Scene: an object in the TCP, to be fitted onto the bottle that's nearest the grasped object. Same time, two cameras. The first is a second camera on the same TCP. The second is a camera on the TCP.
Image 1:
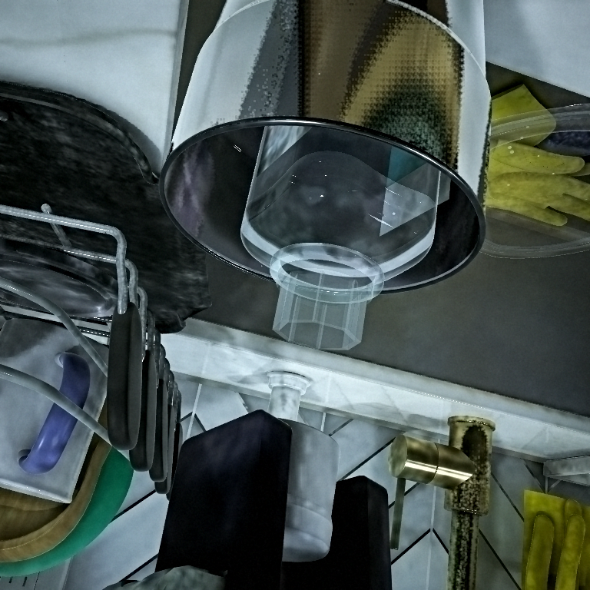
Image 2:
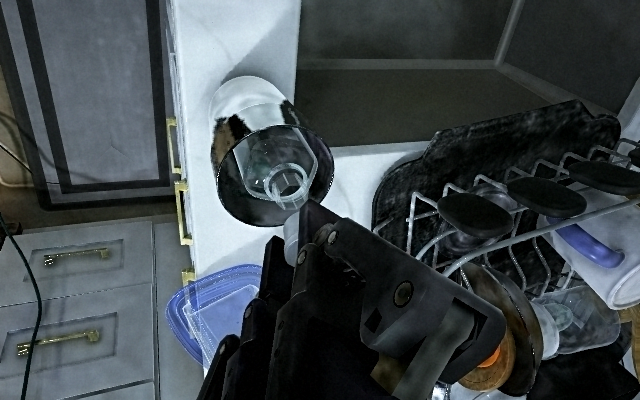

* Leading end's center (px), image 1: [280, 442]
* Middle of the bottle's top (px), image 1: [316, 335]
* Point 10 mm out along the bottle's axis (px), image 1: [308, 383]
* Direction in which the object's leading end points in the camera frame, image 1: [0.16, -0.81, 0.57]
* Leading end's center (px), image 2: [306, 227]
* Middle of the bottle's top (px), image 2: [292, 197]
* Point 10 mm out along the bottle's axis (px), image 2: [298, 208]
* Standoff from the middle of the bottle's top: 22.2 mm
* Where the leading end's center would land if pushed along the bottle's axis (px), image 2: [294, 201]
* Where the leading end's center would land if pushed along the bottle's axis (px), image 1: [300, 333]

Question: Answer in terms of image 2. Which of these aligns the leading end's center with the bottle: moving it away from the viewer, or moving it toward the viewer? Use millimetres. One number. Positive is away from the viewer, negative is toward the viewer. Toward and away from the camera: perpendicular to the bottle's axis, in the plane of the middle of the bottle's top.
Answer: -3.3

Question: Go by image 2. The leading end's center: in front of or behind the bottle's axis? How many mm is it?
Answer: Behind, 3.3 mm

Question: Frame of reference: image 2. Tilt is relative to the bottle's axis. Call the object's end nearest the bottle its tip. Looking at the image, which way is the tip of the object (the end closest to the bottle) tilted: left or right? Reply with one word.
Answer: right

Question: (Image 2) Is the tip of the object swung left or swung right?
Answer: It's swung right.
